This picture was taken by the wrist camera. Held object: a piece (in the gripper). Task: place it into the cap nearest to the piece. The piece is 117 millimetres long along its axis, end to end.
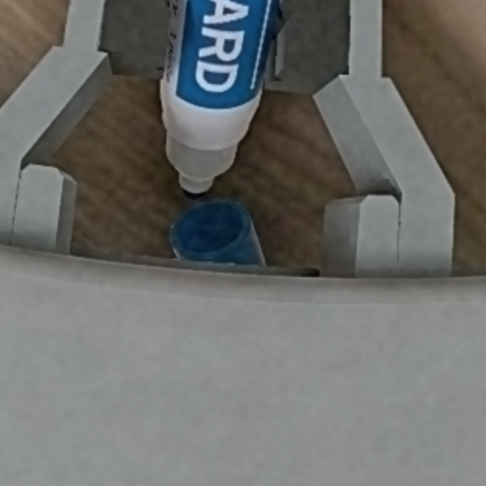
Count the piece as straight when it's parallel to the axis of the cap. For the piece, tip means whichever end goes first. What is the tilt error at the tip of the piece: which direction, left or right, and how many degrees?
Left, 18°
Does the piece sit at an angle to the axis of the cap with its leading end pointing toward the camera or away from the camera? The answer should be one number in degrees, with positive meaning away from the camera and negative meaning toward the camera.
14
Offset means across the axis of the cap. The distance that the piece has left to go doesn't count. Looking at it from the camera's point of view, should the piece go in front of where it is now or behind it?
behind
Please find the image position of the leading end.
(192, 199)
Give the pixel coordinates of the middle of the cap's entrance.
(209, 227)
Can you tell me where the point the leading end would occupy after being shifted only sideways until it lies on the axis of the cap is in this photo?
(196, 193)
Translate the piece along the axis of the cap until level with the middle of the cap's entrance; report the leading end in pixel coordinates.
(205, 233)
